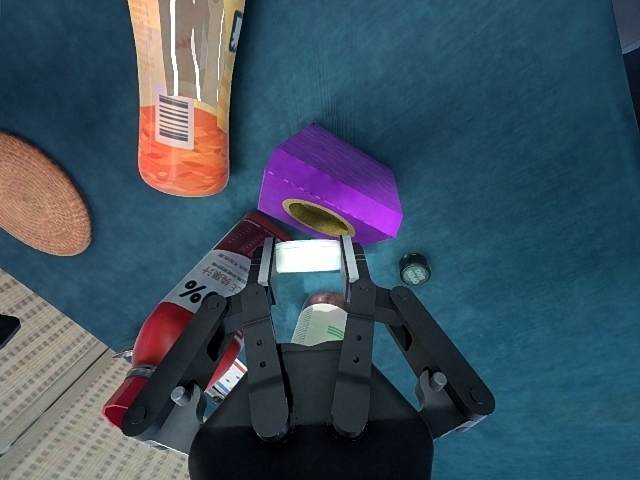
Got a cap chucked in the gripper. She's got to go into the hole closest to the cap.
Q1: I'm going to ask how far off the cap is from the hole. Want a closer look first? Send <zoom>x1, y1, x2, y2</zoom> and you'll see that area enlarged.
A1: <zoom>260, 180, 400, 320</zoom>
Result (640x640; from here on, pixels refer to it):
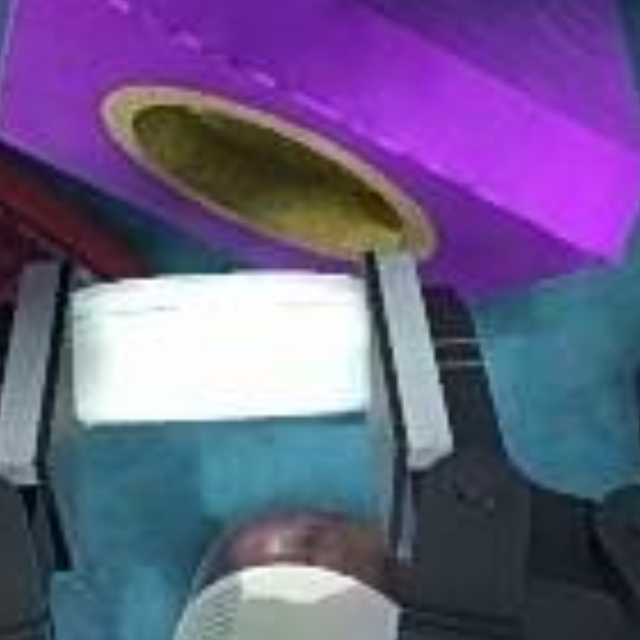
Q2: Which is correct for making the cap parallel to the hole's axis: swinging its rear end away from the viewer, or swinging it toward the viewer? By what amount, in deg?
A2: 6 deg toward
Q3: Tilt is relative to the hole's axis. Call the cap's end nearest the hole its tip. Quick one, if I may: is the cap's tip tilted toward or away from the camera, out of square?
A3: Toward
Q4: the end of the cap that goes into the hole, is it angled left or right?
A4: left
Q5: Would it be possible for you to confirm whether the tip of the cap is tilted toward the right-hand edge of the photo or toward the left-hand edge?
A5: It is tilted toward the left-hand edge.
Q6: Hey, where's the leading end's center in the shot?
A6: (220, 289)
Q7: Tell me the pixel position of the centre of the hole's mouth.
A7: (267, 183)
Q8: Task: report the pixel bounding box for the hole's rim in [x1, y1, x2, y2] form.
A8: [132, 104, 405, 251]
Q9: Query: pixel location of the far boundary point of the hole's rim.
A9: (250, 220)
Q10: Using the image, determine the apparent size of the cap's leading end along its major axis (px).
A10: 295
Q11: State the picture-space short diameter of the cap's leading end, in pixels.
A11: 28
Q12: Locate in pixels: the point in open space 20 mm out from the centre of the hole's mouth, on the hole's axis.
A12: (210, 310)
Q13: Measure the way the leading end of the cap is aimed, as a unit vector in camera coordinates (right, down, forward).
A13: [-0.05, -0.99, 0.11]
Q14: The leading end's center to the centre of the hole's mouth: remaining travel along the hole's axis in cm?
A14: 1.7 cm
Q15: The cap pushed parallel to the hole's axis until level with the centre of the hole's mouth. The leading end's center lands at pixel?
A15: (266, 183)
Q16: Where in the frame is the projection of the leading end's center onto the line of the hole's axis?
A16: (220, 289)
